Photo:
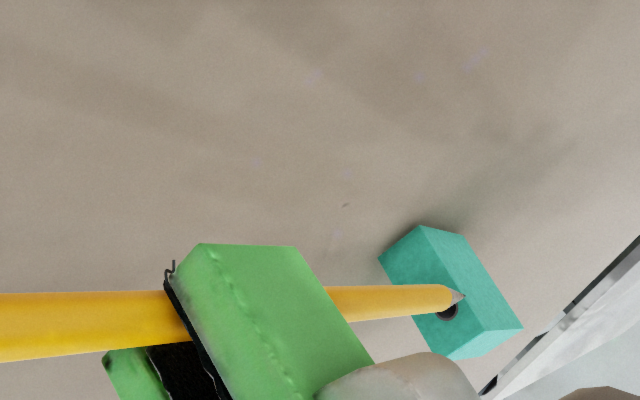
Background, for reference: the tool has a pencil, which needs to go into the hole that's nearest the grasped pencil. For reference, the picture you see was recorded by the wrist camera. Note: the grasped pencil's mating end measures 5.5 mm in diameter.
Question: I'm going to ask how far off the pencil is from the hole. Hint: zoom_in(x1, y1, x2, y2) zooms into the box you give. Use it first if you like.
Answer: zoom_in(420, 240, 530, 350)
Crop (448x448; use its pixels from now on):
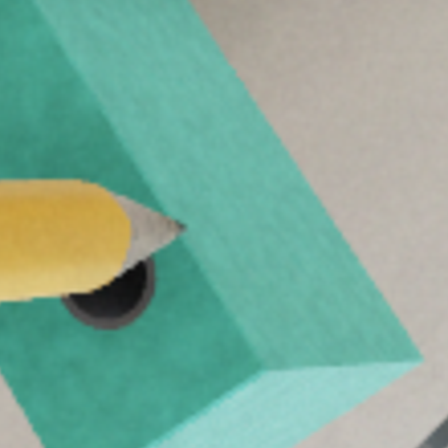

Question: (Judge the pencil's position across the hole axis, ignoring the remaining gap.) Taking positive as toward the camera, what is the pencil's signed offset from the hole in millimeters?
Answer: +6.3 mm

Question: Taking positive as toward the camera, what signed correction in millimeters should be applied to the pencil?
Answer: -6.3 mm

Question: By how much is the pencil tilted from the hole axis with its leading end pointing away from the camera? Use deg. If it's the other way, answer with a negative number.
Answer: 3

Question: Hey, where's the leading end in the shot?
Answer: (183, 228)

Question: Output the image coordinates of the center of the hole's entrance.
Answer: (105, 275)

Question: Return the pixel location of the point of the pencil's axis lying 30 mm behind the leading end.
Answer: (18, 239)

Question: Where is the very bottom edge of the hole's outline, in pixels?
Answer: (105, 319)

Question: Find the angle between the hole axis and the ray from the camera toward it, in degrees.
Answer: 23°

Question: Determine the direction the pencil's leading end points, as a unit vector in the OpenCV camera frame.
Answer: [0.52, 0.10, 0.85]

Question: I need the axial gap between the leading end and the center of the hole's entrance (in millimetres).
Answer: 0.8 mm

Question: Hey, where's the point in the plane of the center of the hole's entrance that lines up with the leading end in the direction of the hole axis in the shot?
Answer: (187, 228)

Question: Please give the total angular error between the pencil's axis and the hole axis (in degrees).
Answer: 3°
